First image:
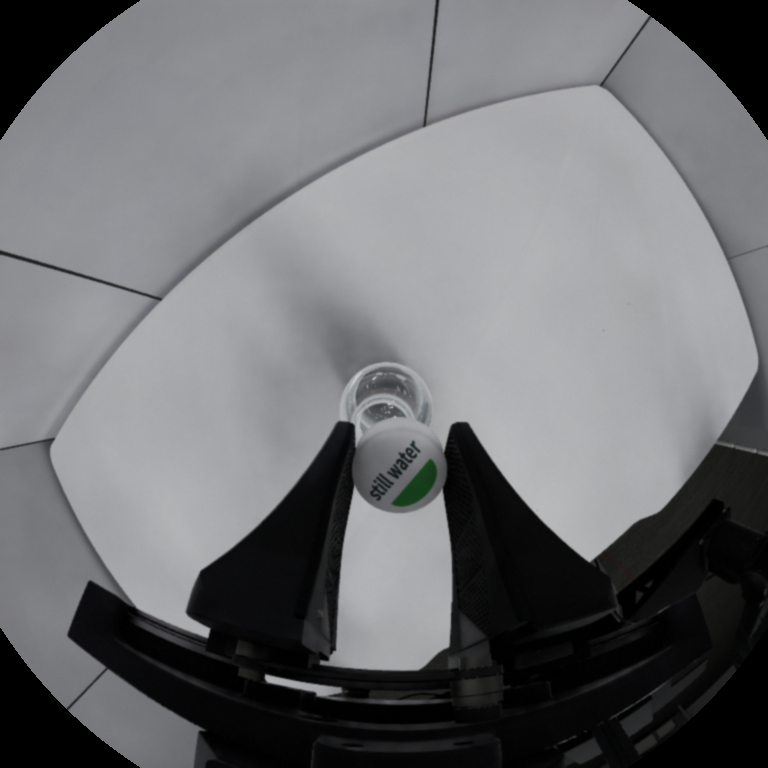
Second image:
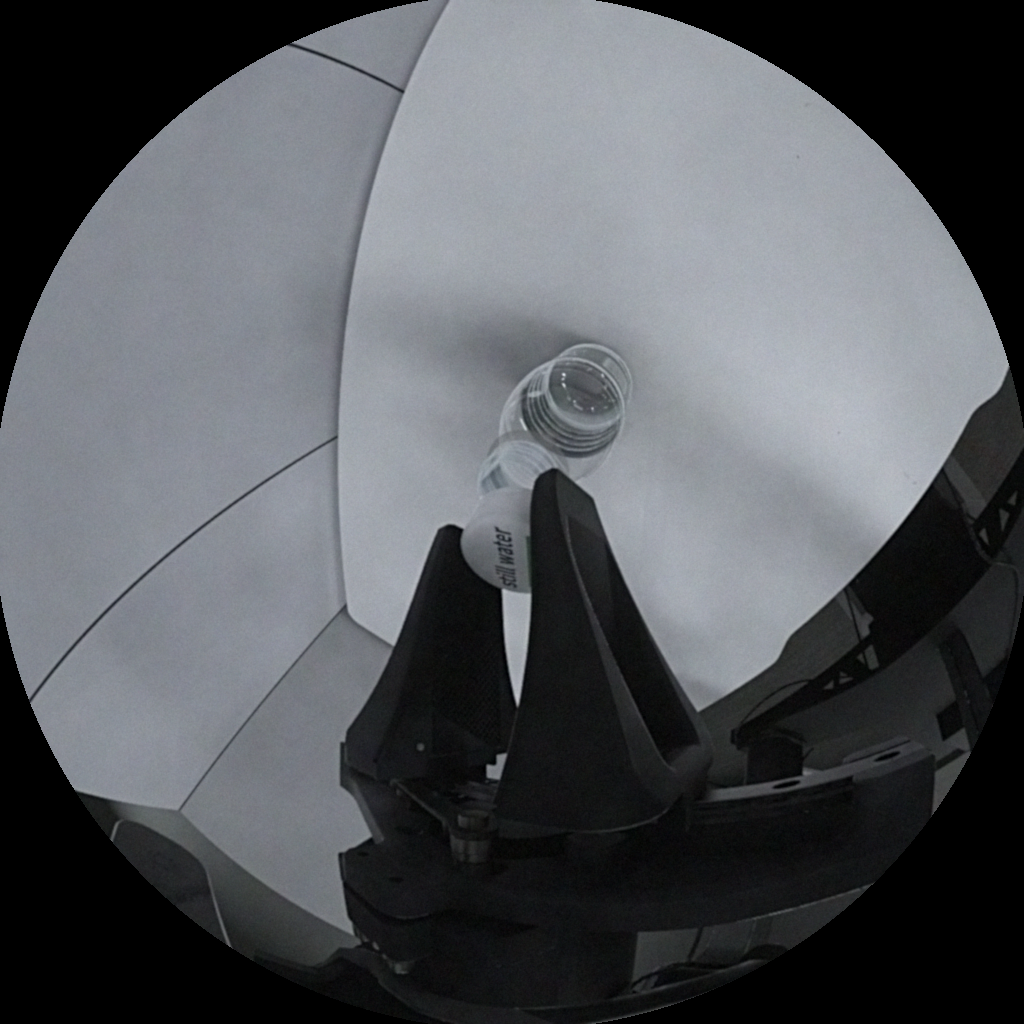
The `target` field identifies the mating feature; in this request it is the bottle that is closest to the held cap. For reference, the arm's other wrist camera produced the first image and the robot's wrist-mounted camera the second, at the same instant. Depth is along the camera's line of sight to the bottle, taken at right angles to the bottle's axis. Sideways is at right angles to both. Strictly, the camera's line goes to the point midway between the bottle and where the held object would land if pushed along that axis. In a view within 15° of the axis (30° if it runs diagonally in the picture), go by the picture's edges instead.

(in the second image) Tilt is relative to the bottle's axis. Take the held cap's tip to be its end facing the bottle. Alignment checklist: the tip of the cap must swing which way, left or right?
right
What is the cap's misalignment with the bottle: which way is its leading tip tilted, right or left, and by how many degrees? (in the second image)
Left, 7 degrees
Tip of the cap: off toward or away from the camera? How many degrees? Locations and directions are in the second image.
Toward, 4°
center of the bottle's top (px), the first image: [382, 430]
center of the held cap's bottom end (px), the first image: [399, 459]
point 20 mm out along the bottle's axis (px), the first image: [380, 441]
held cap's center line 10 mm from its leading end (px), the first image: [399, 471]
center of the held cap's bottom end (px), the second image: [523, 530]
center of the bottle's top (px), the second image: [509, 494]
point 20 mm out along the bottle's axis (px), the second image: [485, 528]
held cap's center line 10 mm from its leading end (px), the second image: [514, 554]
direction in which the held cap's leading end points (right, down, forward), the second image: [0.27, -0.63, 0.73]
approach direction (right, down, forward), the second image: [0.35, -0.53, 0.78]
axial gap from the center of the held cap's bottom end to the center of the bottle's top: 14 mm
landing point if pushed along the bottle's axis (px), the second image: [537, 505]
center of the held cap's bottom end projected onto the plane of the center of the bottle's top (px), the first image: [398, 450]
